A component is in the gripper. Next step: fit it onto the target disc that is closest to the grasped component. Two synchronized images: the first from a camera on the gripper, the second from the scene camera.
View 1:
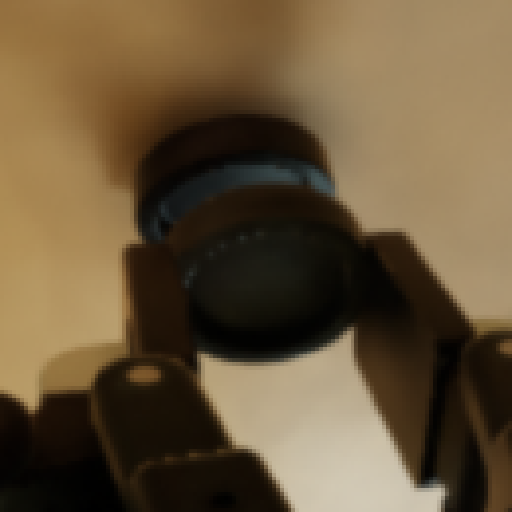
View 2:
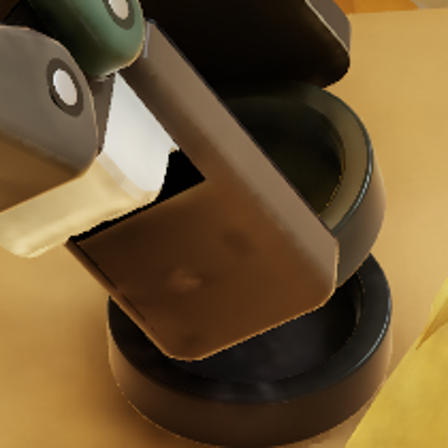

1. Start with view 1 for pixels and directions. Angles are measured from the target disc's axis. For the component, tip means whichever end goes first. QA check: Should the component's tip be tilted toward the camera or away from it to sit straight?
The tip should be tilted 13° toward the camera.
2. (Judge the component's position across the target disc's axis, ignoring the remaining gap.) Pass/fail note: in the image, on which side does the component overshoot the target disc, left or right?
Right
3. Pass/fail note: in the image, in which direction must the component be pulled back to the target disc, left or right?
Left
